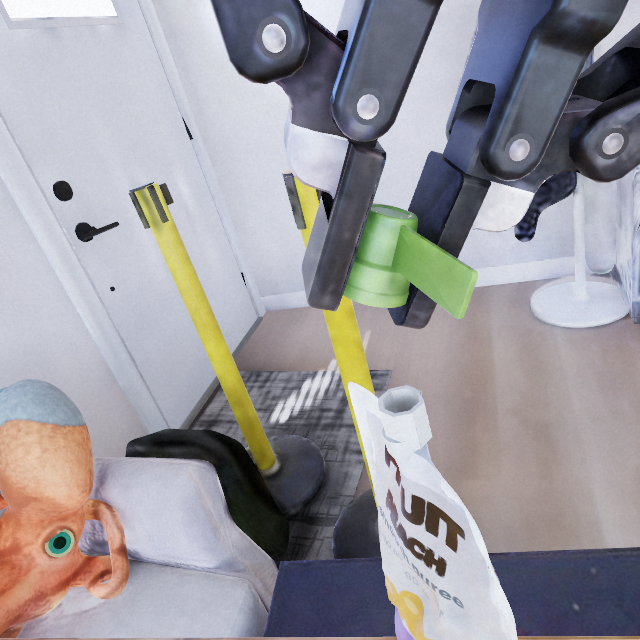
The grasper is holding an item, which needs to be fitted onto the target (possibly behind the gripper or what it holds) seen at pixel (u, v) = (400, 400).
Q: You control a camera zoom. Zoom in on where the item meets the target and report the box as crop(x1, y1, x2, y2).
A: crop(270, 150, 580, 460)
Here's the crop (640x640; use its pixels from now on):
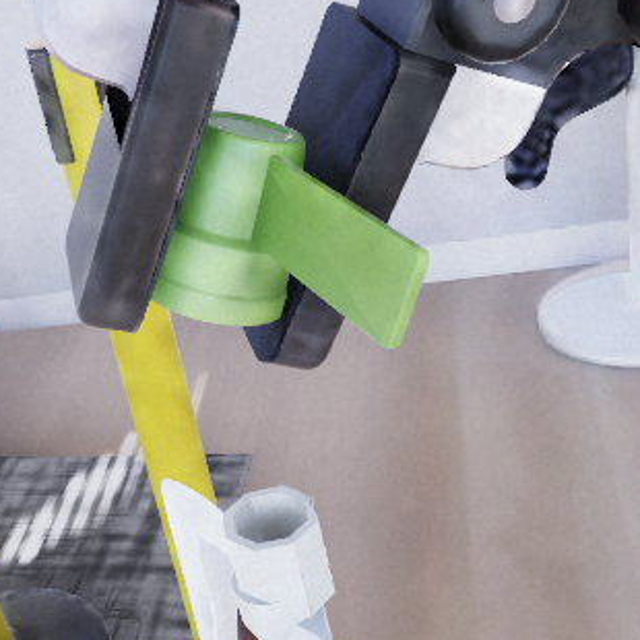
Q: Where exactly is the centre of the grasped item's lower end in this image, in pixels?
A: (207, 293)
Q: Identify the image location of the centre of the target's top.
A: (269, 516)
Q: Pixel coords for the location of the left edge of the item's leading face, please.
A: (130, 281)
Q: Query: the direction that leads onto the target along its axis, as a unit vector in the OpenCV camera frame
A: [0.27, 0.85, 0.46]
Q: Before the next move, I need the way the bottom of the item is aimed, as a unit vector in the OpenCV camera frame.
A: [-0.17, 0.89, 0.42]
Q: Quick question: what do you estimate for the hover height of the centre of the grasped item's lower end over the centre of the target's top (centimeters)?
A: 3.0
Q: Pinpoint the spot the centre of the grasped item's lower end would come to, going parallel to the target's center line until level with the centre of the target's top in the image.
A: (258, 498)
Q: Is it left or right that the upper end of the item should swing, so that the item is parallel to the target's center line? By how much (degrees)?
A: 25° left
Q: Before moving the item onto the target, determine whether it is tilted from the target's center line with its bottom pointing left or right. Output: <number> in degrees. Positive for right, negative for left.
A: -25
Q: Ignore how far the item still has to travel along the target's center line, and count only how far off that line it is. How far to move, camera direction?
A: 4 mm toward the camera.
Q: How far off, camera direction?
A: 4 mm too far from the camera.
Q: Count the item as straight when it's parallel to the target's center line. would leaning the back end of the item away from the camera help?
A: no
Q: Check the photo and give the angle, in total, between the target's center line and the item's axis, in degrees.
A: 26
